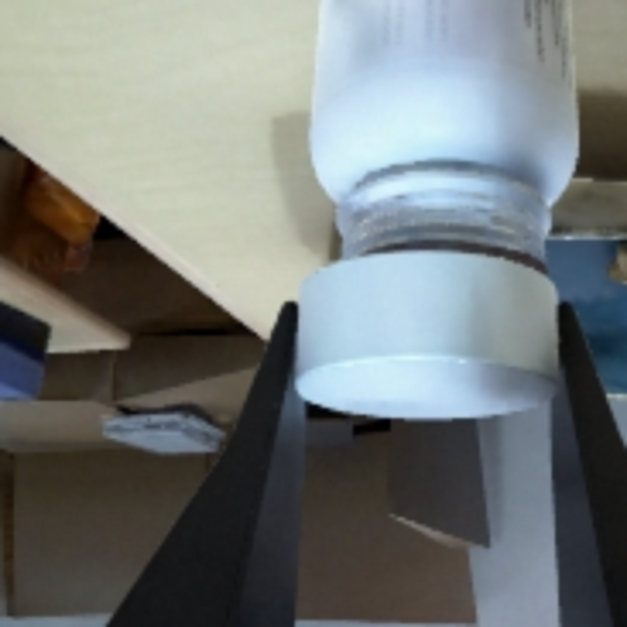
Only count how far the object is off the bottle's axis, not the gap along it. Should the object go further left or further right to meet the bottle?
right

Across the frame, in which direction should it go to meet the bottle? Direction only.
right

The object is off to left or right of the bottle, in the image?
Left

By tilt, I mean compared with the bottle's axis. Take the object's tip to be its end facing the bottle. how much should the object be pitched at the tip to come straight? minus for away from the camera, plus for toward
-2°

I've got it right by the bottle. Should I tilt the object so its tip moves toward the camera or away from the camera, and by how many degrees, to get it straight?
Tip away from the camera, 2°
